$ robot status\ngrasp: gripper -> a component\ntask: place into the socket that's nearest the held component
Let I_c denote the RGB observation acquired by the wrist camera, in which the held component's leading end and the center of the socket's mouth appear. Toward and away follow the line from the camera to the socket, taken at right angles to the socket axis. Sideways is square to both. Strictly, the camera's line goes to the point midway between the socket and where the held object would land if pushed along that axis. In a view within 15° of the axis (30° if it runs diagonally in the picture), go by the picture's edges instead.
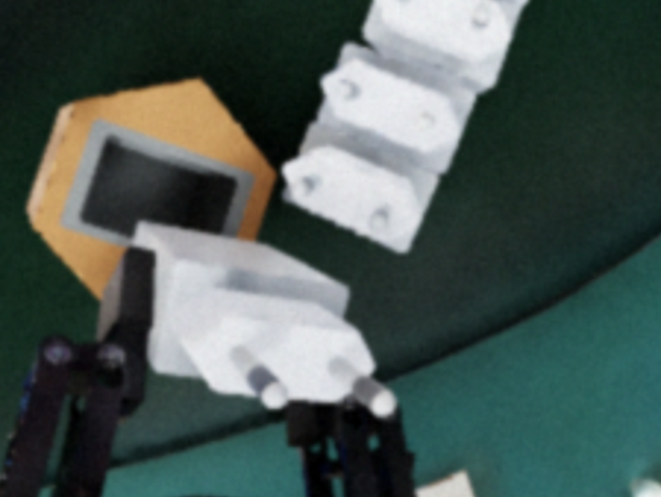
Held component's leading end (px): [196, 274]
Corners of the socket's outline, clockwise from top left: [107, 132], [239, 179], [211, 262], [77, 221]
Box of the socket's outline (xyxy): [77, 132, 239, 262]
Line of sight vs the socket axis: 14 deg
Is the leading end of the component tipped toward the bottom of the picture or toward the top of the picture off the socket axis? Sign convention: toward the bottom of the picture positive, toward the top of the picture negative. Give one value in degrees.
-3
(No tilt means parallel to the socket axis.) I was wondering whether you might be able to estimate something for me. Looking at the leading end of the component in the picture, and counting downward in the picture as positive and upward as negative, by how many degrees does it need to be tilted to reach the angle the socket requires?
+3°
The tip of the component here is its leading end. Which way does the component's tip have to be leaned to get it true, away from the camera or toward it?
Toward
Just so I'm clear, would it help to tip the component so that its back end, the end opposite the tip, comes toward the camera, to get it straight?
No
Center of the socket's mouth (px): [160, 199]
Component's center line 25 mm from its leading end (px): [222, 299]
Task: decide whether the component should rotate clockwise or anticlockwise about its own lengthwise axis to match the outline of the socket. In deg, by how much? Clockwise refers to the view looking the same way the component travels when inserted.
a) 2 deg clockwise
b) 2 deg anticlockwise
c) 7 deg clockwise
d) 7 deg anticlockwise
c
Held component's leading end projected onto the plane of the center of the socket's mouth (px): [191, 271]
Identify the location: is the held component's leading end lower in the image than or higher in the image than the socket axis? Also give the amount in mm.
Lower, 12.9 mm
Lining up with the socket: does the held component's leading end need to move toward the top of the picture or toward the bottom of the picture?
Up
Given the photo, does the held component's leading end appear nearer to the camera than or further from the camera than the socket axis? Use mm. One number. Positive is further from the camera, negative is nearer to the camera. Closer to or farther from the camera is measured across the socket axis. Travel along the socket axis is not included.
17.0
